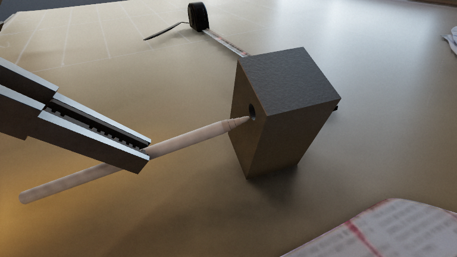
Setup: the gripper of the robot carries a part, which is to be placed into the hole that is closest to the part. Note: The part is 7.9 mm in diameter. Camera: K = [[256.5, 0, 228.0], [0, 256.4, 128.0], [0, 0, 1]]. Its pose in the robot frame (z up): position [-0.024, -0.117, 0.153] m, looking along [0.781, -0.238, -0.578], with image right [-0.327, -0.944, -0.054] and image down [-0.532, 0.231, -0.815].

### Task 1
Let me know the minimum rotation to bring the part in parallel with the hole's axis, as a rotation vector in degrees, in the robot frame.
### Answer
[14, 0, 8]
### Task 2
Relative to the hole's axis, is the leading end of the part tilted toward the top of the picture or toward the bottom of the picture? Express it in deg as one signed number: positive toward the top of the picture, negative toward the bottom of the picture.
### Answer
6
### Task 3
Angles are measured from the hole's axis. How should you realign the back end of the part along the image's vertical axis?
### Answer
Tilt it up
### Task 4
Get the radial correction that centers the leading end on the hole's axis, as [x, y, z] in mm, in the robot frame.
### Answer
[1.2, 0.0, 2.7]
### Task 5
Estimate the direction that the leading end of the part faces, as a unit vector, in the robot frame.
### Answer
[-0.14, -0.96, 0.23]
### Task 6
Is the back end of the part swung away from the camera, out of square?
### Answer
Yes
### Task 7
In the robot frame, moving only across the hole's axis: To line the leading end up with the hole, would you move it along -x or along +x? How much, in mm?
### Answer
1.2 mm +x
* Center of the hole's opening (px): (252, 111)
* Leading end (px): (249, 117)
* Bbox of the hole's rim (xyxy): [248, 103, 255, 120]
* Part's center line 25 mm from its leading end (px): (210, 131)
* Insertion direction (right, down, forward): [0.94, -0.23, 0.24]
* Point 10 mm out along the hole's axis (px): (236, 115)
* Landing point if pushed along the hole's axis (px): (252, 116)
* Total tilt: 16°
